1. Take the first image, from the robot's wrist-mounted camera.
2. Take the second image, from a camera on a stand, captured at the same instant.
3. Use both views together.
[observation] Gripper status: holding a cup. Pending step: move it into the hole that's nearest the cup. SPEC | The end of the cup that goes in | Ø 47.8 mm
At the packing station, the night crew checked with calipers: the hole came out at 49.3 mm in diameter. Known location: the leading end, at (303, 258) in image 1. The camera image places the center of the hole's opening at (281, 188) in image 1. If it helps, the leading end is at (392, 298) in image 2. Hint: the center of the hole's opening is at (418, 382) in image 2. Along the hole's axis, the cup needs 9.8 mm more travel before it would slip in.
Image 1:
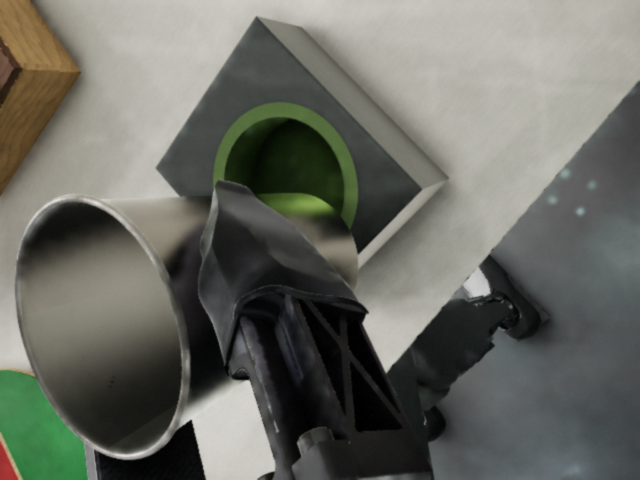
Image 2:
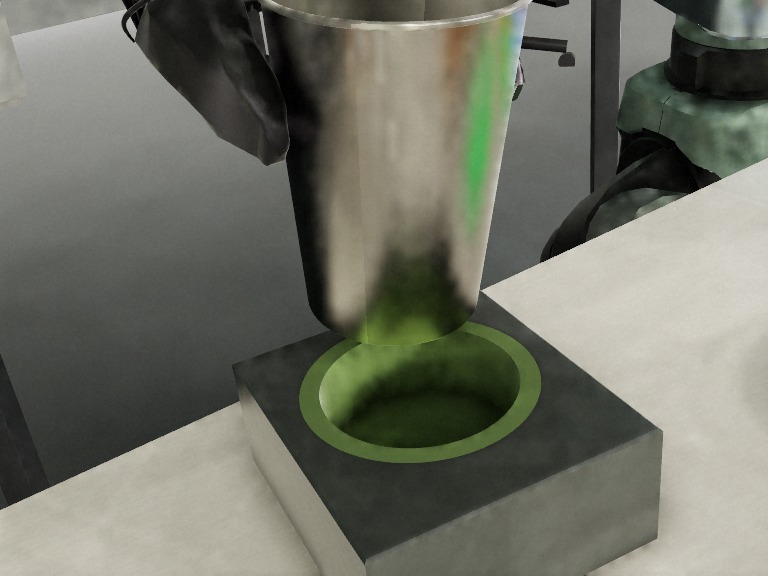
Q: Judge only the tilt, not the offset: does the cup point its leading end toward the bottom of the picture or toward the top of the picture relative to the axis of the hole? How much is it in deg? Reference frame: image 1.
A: down, 3 deg
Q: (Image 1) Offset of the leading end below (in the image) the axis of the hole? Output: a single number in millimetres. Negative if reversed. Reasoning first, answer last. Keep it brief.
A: Leading end at (303, 258), hole at (281, 188)
Gap along the axis ≈ 9.8 mm
Pushed straight in, it lands at (316, 252)
Its miss has a component of 71.9 px toward the bottom of the picture
Scale that way ≈ 2.84 px/mm
Offset = 71.9 / 2.84 = 25.3 mm
Final answer: +25.3
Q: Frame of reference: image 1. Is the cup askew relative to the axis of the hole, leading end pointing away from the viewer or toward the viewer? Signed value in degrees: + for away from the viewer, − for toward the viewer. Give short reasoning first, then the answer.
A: Leading end at (303, 258)
50 mm back along its center line: (194, 294)
If it were straight, that would be at (212, 301)
The difference has a component of 14.9 px away from the viewer
At about 2.87 px/mm, that's 14.9 / 2.87 = 5.2 mm
Its back end leans asin(5.2 / 50) = 6° that way, so its leading end points toward the viewer
Final answer: -6
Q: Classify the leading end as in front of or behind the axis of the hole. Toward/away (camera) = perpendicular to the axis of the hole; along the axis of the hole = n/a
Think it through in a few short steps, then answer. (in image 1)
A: Image 1: leading end at (303, 258), hole at (281, 188)
Image 2: leading end at (392, 298), hole at (418, 382)
Let g be the gap along the axis, d the offset away from image 1's camera, and s the offset downward in image 1
s ≈ 25.3 mm
In image 1 it looks -1.6 mm out along the axis: 0.53 g + 0.85 d - 0.1 s = -1.6
In image 2 it looks 22.8 mm out along the axis: 0.81 g - 0.01 d + 0.58 s = 22.8
Solving: g = 10.0 mm, d = -5.1 mm
Final answer: in front
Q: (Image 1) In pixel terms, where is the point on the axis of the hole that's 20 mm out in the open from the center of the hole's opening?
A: (249, 195)
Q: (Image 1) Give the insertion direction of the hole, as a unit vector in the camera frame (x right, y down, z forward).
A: [0.45, -0.20, 0.87]
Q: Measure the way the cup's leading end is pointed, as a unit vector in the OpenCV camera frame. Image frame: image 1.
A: [0.56, -0.17, 0.81]
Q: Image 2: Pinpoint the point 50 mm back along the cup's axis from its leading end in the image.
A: (393, 120)
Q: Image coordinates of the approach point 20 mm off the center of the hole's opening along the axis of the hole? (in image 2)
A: (411, 313)
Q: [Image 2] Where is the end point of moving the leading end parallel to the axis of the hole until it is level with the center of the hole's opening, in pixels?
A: (396, 329)
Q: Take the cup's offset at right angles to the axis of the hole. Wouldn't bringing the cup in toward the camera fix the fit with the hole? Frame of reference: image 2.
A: Yes
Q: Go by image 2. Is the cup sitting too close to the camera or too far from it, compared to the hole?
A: Too far
